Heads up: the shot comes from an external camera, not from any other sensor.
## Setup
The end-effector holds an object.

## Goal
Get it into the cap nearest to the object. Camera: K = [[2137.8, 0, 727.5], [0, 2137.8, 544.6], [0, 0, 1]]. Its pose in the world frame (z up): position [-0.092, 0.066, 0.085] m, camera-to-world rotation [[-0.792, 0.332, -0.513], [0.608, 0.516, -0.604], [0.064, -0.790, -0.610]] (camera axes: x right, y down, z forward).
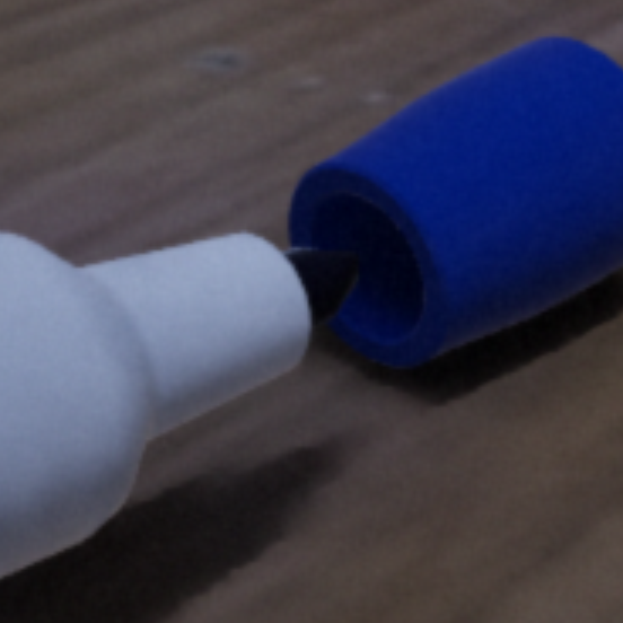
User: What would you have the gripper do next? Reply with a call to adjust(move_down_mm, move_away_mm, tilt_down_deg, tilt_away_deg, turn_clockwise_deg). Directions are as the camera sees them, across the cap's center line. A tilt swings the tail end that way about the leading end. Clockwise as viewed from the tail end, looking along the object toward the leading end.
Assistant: adjust(-0.1, 8.3, 6, 5, 0)

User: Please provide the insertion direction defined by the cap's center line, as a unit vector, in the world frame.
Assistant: [-0.96, -0.28, 0.00]

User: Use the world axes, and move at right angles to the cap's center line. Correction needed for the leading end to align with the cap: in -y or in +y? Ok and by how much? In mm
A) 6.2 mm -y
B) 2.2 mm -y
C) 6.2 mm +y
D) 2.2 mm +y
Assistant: A

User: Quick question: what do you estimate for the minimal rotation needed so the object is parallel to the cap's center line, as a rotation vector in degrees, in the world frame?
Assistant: [-2, 8, 1]

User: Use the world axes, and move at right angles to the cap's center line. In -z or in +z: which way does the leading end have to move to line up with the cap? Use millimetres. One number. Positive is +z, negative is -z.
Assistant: -5.2

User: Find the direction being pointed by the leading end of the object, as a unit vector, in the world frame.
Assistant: [-0.95, -0.27, -0.14]

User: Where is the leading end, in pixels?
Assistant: [358, 274]

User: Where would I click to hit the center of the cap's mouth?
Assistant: [364, 268]

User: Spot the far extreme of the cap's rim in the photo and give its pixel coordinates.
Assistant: [323, 290]

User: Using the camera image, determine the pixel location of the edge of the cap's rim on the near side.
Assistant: [406, 245]

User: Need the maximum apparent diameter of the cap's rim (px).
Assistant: 157 px

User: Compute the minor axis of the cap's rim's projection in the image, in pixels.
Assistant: 93 px

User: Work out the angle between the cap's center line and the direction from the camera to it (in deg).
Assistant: 53 degrees

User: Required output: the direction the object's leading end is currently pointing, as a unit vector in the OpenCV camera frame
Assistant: [0.59, -0.35, 0.73]

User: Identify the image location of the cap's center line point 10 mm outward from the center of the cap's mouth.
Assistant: [257, 325]

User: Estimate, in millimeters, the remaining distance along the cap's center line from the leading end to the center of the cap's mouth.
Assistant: 7.0 mm

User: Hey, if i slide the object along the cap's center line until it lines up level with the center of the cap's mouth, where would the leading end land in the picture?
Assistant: [432, 234]
